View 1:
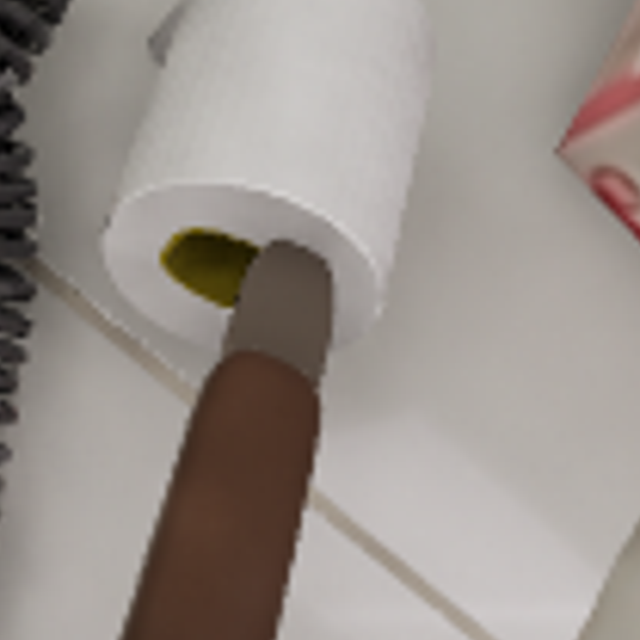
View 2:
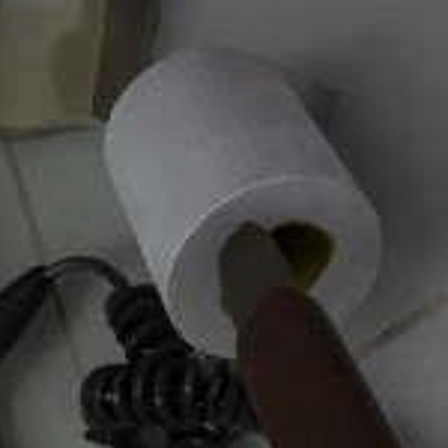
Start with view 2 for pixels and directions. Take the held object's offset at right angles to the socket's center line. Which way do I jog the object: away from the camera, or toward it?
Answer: away
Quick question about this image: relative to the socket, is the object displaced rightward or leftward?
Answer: It's displaced leftward.
